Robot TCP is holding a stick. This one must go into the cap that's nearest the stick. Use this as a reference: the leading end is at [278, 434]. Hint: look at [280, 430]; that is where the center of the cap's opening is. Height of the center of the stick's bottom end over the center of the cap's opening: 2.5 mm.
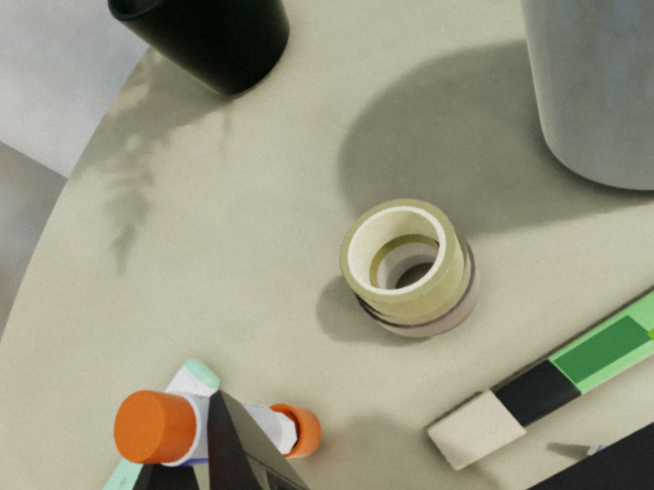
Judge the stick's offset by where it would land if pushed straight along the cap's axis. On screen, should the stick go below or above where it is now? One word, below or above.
above
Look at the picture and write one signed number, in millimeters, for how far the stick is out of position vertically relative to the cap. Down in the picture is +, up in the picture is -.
+1 mm
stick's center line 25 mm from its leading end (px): [245, 432]
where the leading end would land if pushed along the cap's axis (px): [281, 434]
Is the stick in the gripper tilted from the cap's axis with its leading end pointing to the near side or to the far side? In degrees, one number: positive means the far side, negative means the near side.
1
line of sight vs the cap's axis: 28°
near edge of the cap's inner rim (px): [300, 431]
